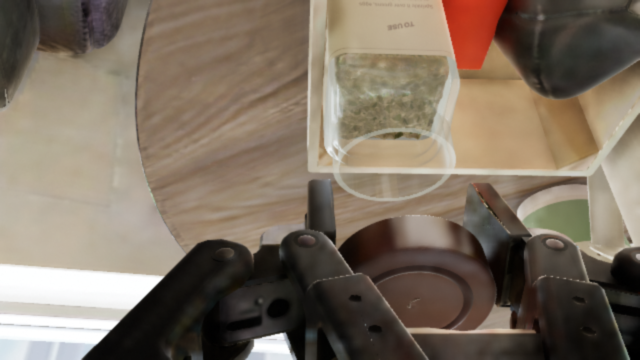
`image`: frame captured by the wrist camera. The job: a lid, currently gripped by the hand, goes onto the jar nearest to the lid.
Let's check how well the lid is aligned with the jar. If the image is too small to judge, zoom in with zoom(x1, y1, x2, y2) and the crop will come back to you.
zoom(210, 40, 530, 360)
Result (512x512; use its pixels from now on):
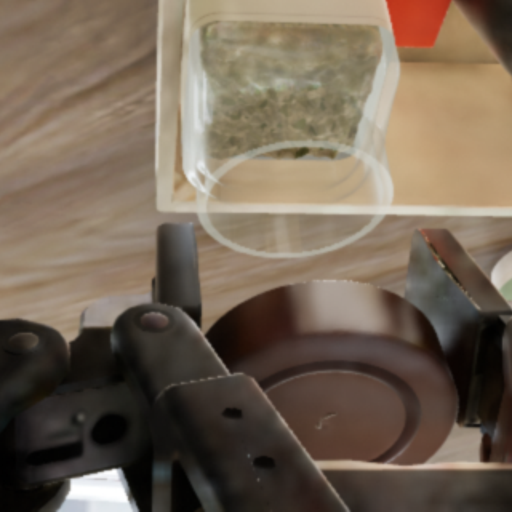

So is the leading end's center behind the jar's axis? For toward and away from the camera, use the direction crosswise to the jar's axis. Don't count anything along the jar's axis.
yes

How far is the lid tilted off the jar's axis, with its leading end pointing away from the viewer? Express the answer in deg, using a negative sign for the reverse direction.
16

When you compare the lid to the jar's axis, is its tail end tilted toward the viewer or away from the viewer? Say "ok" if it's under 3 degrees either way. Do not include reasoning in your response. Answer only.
toward

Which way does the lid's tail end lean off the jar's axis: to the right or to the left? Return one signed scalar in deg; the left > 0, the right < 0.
-3

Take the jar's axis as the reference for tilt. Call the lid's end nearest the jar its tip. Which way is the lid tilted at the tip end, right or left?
Left

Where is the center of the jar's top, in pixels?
(294, 204)

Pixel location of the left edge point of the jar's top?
(197, 215)

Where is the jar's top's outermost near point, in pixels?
(286, 140)

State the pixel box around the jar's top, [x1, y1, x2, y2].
[198, 139, 393, 258]

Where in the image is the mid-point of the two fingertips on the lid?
(297, 262)

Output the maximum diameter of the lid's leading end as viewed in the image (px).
249 px

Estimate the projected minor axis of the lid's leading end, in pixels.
165 px

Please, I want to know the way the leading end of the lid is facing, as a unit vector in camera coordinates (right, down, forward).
[-0.01, -0.62, 0.78]

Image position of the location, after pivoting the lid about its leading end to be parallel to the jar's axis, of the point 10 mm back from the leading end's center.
(321, 422)

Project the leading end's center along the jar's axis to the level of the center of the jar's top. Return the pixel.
(297, 219)
